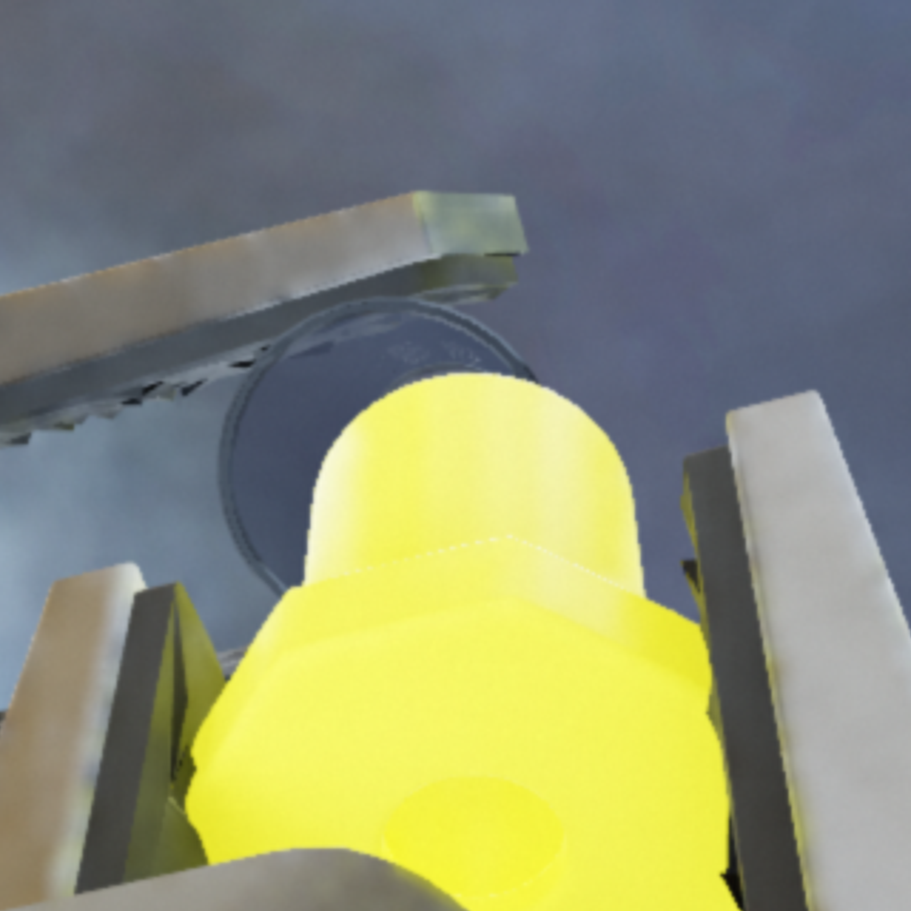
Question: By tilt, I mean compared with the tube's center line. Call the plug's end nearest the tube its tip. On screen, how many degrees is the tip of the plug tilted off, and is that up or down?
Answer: 28.2°, up
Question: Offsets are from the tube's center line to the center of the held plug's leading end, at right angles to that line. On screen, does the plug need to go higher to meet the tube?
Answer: Yes
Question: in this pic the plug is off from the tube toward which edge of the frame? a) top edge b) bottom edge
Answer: b
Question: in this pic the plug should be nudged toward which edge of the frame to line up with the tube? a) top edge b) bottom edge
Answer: a
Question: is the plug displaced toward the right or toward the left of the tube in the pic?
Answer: toward the right
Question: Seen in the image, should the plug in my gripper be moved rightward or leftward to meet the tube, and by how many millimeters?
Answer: Leftward, 5 mm
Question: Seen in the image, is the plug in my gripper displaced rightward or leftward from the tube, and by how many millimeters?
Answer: Rightward, 5 mm
